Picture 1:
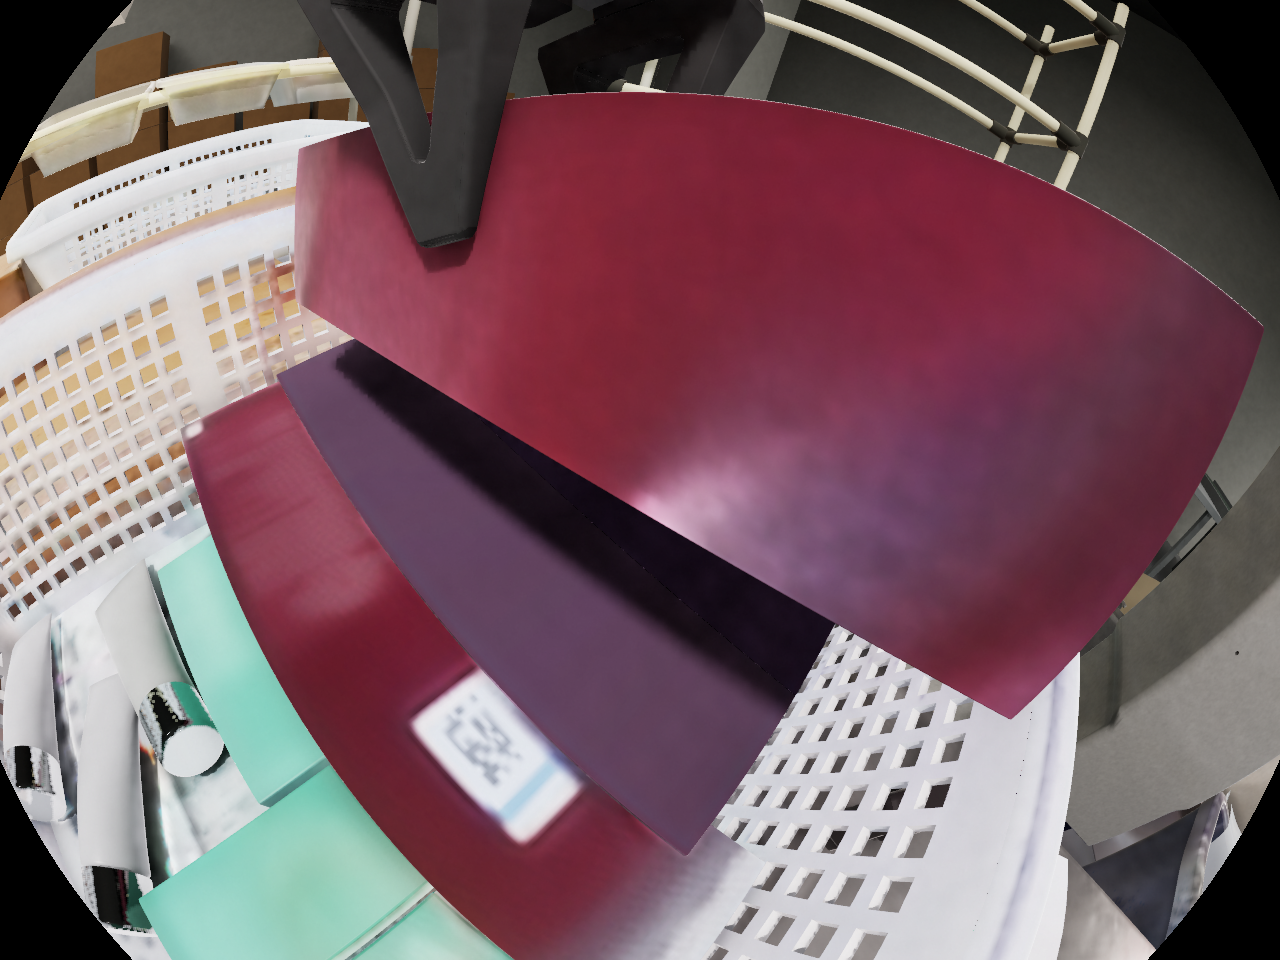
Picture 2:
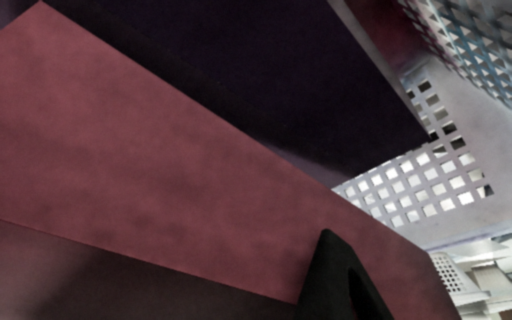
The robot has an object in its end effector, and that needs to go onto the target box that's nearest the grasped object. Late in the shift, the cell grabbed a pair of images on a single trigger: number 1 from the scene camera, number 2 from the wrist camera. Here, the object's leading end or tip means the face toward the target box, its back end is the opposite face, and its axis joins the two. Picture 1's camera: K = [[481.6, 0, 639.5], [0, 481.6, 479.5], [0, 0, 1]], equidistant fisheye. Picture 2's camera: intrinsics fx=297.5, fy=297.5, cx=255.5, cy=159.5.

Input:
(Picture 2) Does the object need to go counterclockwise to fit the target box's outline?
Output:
No
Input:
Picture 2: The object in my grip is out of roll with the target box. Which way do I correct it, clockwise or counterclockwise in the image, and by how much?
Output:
Clockwise, by 2.2°.
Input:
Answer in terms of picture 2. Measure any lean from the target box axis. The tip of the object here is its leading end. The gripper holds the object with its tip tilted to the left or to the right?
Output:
The tip is tilted to the right.
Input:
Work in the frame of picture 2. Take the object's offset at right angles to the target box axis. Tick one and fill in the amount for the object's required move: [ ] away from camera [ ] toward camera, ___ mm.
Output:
Away from camera, 1 mm
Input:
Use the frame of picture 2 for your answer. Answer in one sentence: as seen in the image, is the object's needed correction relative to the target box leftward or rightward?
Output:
Its needed correction is leftward.
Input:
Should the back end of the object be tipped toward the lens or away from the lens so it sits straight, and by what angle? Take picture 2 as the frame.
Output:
Away from the lens, 11.6°
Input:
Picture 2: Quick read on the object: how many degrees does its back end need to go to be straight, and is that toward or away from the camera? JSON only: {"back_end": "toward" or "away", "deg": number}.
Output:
{"back_end": "away", "deg": 11.6}
